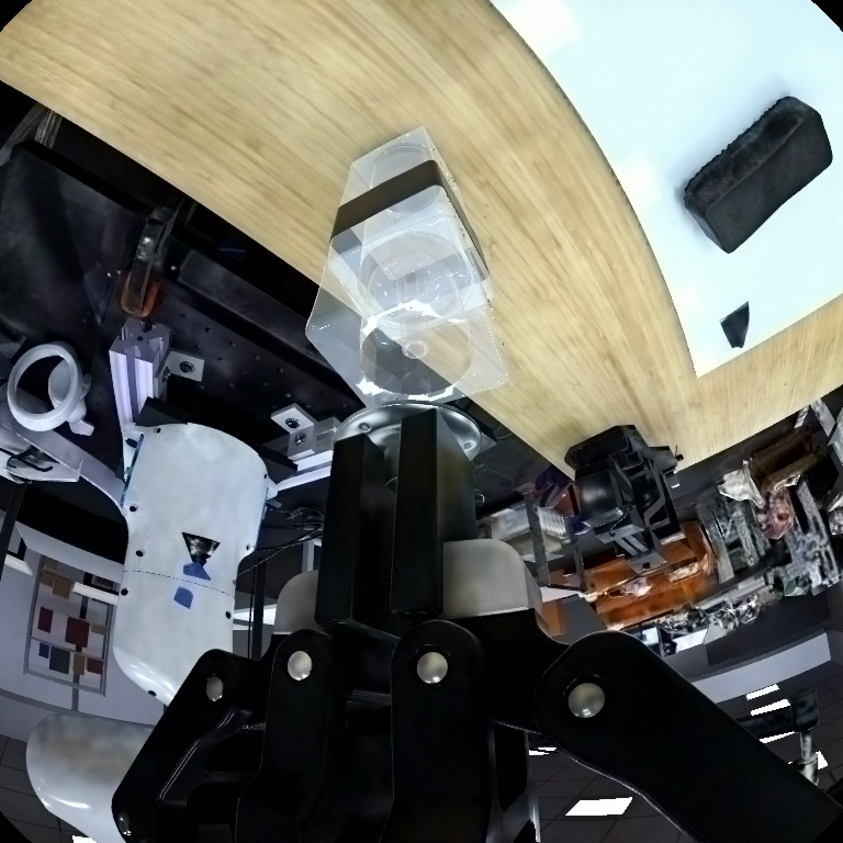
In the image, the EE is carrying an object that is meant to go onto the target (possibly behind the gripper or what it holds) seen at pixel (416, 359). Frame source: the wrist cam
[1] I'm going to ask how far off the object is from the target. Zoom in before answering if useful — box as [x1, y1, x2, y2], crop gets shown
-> [250, 160, 630, 540]
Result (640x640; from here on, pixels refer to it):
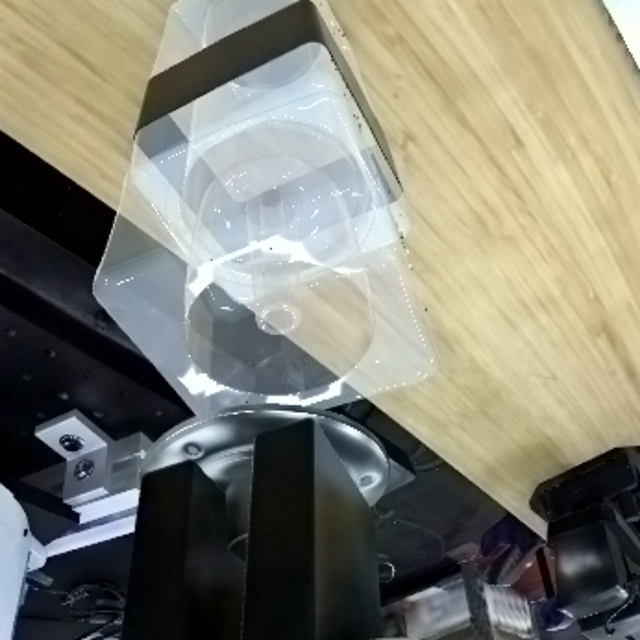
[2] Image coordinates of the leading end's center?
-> (265, 480)
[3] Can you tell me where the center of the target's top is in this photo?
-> (279, 335)
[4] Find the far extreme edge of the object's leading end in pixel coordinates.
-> (270, 536)
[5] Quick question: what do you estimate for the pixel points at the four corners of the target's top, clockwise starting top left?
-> (81, 287), (374, 177), (445, 379), (216, 444)
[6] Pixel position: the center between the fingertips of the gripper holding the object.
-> (265, 498)
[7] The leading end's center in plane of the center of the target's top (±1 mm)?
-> No
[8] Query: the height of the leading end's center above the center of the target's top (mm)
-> 31.4
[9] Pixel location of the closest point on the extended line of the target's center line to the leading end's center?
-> (290, 503)
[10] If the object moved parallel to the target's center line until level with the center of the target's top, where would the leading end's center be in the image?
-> (258, 308)
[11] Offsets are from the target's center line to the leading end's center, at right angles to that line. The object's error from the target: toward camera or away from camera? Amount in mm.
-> Toward camera, 6.3 mm.
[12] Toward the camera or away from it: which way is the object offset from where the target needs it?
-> Toward
